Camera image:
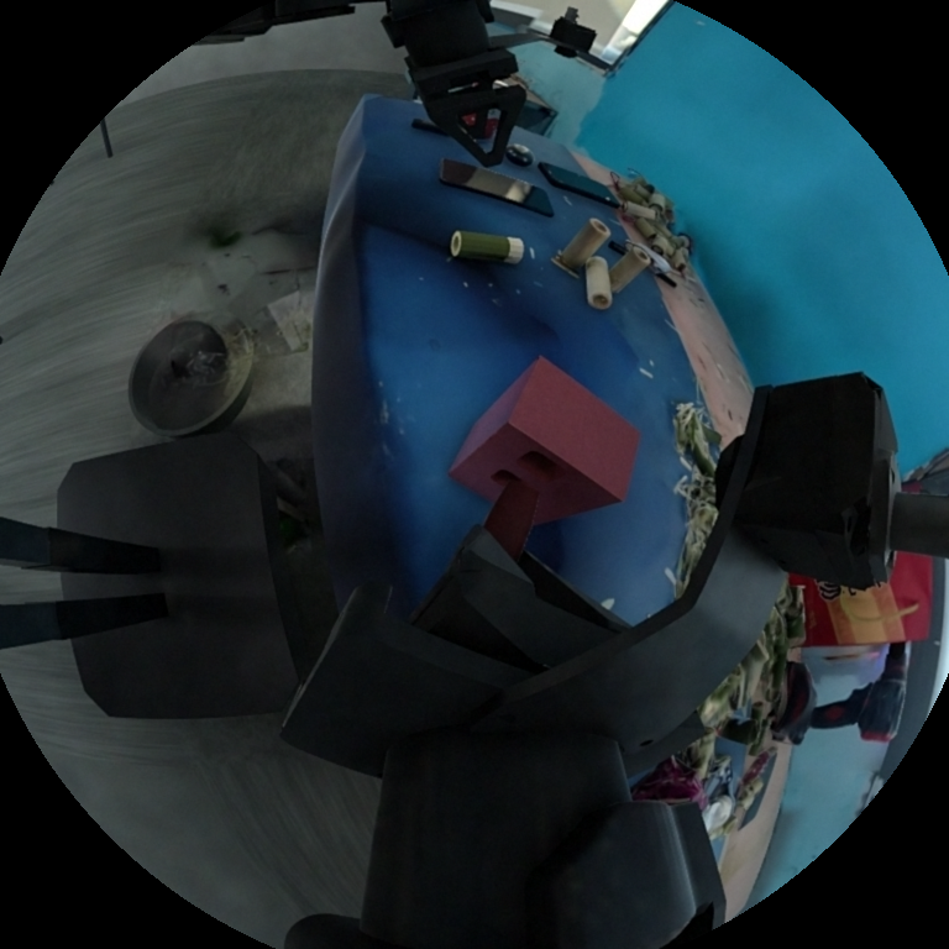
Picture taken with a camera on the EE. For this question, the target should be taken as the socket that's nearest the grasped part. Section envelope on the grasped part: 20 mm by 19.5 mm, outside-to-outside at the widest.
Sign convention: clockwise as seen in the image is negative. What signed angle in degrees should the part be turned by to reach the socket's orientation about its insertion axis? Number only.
-14
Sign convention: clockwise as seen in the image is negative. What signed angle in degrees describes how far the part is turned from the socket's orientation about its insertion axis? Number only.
14
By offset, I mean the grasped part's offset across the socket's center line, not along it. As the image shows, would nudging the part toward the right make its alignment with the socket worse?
No
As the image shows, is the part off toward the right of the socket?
No
